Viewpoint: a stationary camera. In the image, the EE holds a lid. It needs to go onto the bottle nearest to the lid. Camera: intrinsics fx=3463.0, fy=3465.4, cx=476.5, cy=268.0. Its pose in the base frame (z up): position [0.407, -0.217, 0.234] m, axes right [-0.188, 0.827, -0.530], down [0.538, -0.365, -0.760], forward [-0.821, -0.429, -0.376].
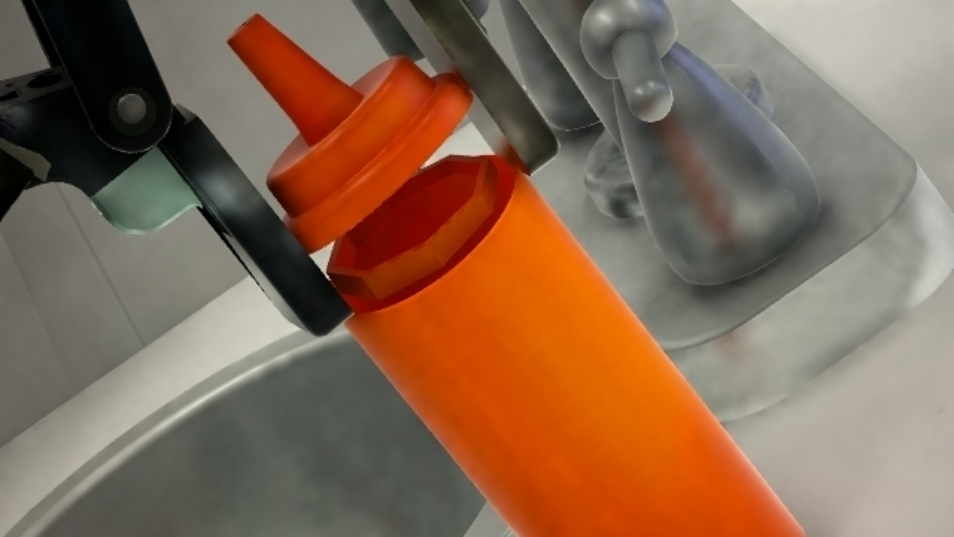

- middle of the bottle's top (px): [406, 215]
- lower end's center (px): [387, 177]
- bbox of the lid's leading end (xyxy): [298, 97, 479, 256]
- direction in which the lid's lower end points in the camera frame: [0.65, 0.74, 0.19]
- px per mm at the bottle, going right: 6.7
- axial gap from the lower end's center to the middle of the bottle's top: 0.0079 m
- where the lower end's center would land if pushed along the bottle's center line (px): [416, 218]
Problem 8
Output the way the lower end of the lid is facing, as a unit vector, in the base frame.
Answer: [0.12, 0.18, -0.97]
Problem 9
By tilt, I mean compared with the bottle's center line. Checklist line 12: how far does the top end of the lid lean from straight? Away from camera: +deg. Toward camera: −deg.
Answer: 11.4°
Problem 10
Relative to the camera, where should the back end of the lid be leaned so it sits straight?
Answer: Toward the camera
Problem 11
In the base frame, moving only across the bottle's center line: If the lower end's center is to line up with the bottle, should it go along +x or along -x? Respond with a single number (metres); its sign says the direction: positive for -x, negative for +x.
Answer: 0.0027
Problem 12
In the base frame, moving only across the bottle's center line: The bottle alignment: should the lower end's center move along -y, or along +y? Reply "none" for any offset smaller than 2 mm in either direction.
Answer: -y
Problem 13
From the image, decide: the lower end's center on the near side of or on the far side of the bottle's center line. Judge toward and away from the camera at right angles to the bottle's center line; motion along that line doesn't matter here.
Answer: near side
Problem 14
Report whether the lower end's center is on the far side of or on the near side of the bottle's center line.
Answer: near side
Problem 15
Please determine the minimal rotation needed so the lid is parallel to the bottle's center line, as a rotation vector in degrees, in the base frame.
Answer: [-11, 7, 0]
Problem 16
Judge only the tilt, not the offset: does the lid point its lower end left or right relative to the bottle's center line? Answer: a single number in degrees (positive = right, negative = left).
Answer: 6.0
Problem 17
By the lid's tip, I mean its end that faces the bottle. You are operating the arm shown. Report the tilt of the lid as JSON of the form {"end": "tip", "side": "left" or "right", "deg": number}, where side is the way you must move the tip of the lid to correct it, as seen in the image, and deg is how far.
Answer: {"end": "tip", "side": "left", "deg": 6.0}
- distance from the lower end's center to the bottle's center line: 0.0037 m
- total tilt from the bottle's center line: 12.9°
